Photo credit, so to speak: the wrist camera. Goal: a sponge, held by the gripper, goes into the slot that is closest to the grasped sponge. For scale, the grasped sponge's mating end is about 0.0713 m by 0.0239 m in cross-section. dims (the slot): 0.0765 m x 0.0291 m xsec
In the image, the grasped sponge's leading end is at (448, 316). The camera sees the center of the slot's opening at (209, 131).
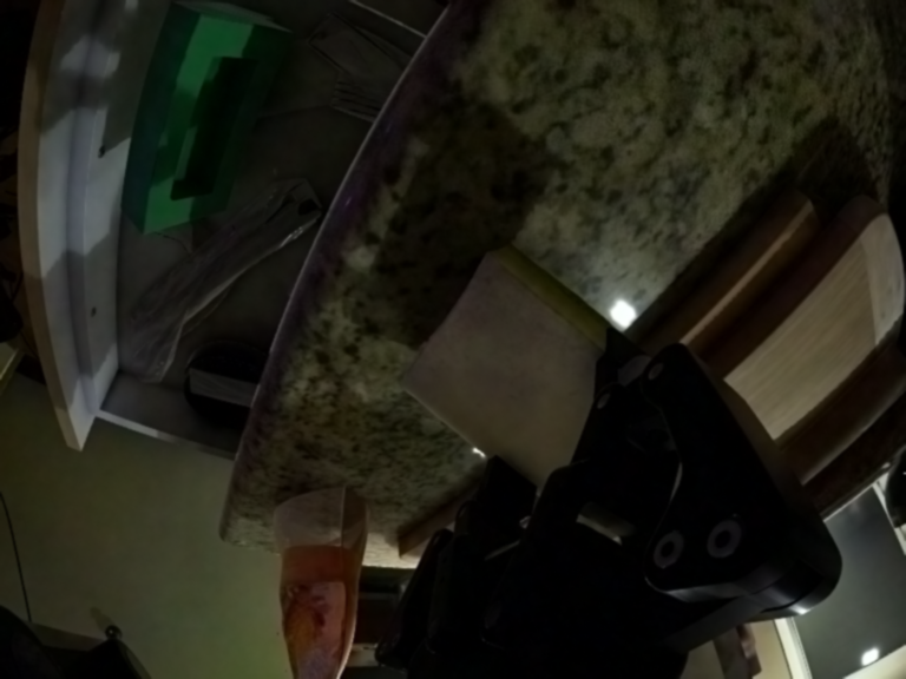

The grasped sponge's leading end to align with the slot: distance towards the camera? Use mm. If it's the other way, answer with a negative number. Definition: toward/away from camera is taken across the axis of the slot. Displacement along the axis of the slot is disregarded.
5.0
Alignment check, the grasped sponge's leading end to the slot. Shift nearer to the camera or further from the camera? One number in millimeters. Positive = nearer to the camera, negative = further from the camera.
5.0
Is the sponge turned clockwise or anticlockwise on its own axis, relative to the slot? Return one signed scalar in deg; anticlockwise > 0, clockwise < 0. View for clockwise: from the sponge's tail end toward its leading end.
3.9
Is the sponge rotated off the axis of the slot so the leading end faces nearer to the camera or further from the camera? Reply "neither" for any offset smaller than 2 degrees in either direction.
Further
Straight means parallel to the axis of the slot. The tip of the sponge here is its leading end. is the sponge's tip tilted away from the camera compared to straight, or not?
yes
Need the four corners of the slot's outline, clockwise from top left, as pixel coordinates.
(211, 54), (259, 60), (212, 193), (168, 203)
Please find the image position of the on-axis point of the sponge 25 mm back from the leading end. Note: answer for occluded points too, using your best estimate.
(499, 358)
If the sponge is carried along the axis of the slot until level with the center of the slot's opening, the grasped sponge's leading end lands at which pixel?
(217, 132)
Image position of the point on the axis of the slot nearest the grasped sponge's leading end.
(444, 319)
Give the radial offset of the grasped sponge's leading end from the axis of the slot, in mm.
5.3 mm
